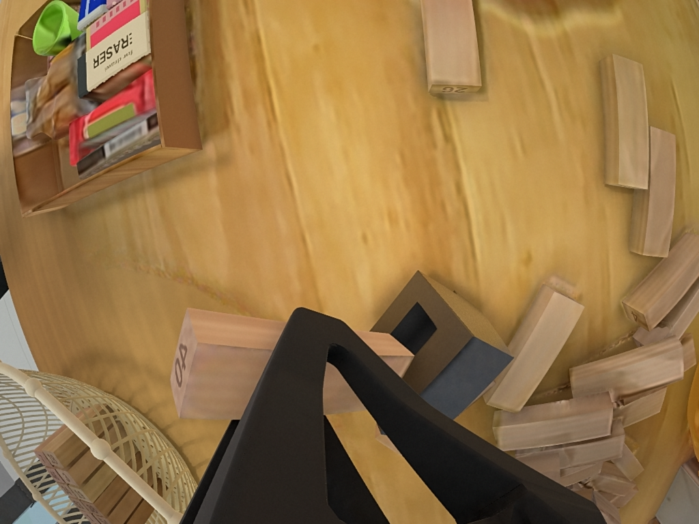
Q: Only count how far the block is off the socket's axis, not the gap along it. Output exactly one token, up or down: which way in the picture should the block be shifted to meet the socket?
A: up
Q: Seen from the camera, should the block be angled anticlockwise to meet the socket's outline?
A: No
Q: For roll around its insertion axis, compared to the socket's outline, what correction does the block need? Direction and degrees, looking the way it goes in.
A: Clockwise 9.5°
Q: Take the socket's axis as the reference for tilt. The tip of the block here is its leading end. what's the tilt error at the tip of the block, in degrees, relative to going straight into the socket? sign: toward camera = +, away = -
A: -12.5°
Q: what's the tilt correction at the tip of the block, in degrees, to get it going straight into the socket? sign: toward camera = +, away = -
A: +12.5°
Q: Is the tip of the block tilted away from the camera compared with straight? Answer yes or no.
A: yes
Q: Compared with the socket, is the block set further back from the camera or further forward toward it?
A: Further forward
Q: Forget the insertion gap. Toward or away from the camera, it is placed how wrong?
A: Too much toward the camera
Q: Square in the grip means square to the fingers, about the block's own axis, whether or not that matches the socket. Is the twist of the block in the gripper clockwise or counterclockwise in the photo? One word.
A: counterclockwise
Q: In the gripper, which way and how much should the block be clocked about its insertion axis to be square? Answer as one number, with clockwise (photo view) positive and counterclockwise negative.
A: 13.4°
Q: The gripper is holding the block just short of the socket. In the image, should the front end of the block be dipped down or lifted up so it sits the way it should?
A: down
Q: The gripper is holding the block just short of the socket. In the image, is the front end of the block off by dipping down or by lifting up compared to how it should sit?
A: up
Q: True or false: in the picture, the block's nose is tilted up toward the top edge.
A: True
